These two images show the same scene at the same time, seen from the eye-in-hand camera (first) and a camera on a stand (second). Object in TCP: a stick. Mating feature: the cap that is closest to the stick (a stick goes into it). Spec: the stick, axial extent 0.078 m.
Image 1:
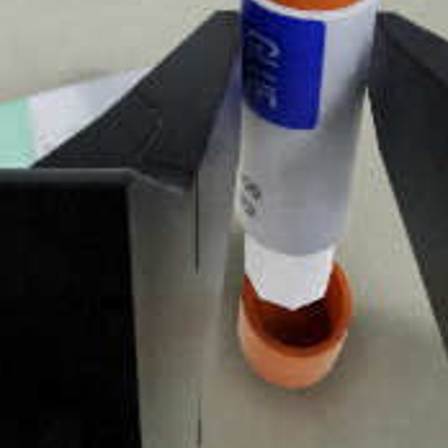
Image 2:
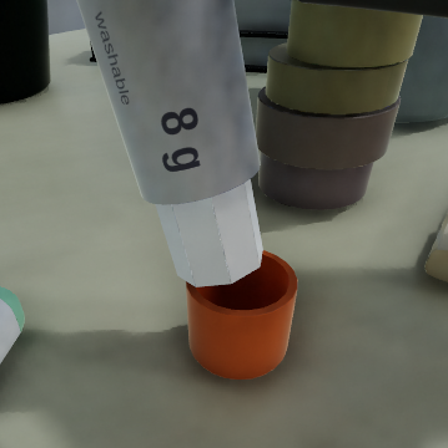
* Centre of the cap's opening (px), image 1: (296, 295)
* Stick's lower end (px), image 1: (288, 268)
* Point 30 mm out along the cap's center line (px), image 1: (313, 223)
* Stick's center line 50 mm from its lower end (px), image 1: (303, 59)
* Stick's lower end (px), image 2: (220, 262)
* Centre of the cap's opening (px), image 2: (241, 278)
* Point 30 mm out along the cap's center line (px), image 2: (250, 119)
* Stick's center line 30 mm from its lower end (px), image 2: (179, 94)
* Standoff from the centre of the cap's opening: 3.4 mm
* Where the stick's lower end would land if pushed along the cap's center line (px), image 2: (220, 276)
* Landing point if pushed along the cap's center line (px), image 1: (286, 275)
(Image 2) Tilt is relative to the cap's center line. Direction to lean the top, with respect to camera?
Toward the camera.
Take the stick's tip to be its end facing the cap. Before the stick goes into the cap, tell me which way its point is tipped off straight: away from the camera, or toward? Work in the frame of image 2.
Toward
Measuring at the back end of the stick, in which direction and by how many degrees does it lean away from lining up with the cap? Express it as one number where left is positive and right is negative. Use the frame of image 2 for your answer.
+13°
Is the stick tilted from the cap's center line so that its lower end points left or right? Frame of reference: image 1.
Right
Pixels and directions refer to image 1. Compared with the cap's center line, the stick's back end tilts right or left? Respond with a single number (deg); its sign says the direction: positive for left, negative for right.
5
